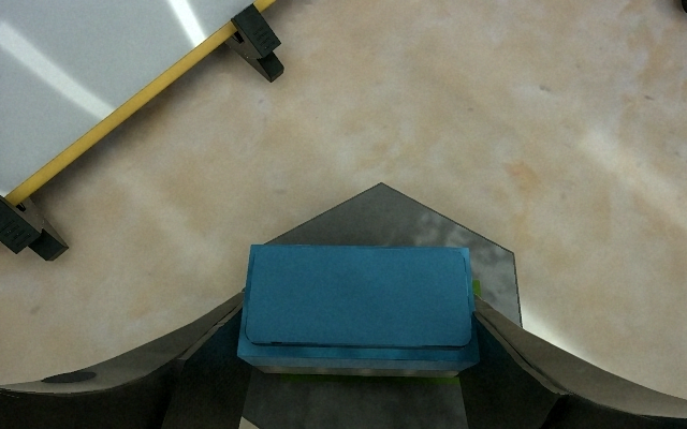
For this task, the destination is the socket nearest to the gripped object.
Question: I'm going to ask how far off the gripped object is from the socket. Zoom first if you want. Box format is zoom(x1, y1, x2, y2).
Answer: zoom(200, 59, 570, 429)
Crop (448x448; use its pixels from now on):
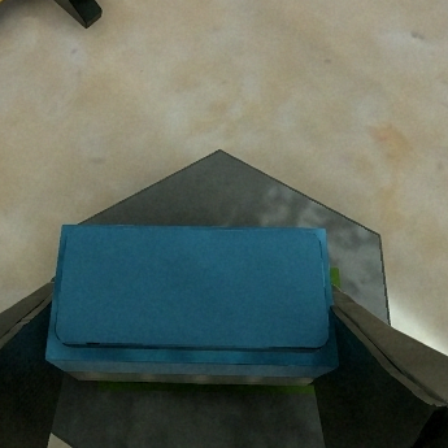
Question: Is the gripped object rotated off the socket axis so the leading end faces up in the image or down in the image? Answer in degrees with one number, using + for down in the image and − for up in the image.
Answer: 7
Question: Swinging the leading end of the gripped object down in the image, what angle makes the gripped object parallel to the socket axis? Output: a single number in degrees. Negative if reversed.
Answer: -7
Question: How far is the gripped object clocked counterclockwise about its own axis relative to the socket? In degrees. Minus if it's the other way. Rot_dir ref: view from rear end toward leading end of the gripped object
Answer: 0
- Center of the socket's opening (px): (222, 327)
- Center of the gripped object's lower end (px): (191, 325)
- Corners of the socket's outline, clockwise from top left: (118, 271), (325, 274), (334, 386), (112, 382)
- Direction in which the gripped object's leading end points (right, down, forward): [0.03, 0.44, 0.90]
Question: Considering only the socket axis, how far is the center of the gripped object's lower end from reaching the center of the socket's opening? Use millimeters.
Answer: Can't tell exactly from nearly end-on: about 0 to 14 mm. A look from the side would settle it.
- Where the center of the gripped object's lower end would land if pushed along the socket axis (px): (191, 327)
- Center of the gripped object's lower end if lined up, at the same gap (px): (223, 325)
